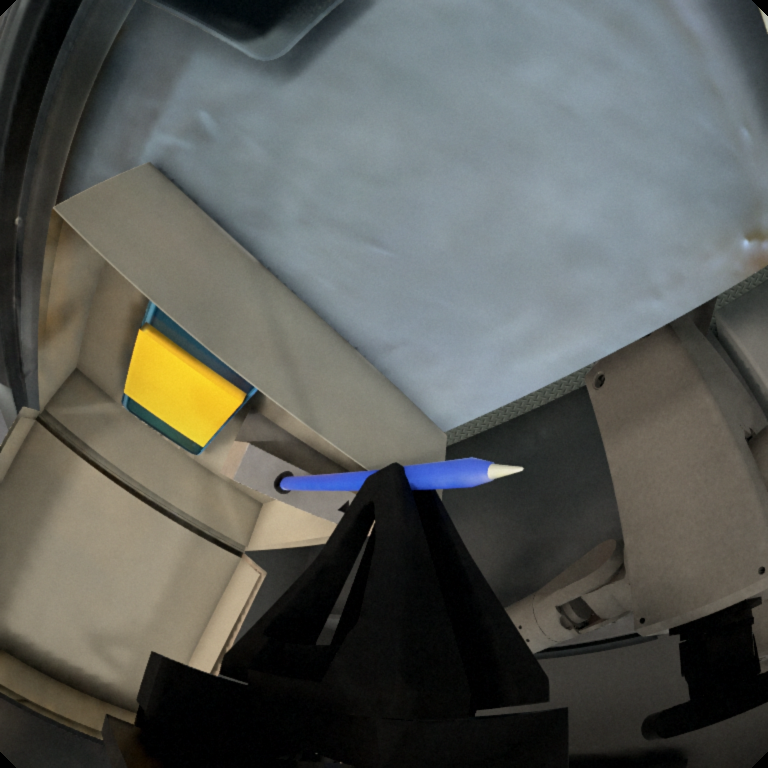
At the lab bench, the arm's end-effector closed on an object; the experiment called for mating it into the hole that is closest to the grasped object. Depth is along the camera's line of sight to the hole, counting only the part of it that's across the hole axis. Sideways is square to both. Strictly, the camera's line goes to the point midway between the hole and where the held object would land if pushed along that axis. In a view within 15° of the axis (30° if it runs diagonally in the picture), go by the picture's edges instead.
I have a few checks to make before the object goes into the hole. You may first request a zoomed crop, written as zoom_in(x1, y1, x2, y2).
zoom_in(220, 440, 320, 540)
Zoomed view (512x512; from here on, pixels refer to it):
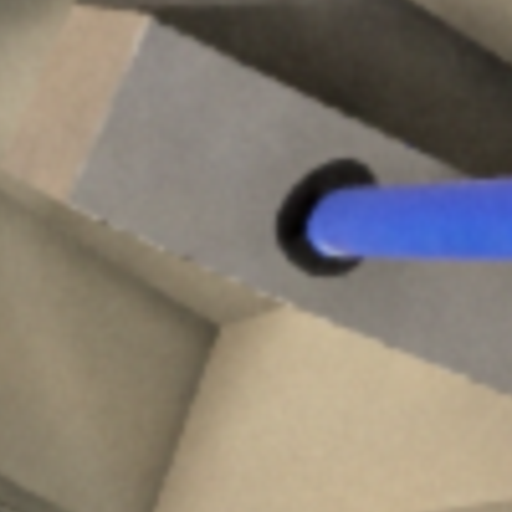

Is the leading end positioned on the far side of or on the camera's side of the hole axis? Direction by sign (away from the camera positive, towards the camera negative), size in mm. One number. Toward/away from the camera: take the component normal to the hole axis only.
-4.1

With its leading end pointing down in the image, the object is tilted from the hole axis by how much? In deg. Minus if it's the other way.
8

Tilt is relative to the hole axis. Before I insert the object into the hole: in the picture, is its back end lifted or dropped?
Lifted

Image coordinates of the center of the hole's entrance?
[331, 215]

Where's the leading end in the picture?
[330, 222]

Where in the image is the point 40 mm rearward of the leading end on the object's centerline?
[499, 218]

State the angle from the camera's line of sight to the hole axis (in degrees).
22°

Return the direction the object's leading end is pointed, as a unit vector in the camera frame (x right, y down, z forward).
[-0.61, 0.24, 0.76]

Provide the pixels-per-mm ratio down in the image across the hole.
8.8

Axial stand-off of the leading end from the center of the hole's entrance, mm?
10.3 mm

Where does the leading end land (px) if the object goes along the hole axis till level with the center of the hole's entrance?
[297, 210]

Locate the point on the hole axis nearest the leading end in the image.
[365, 227]
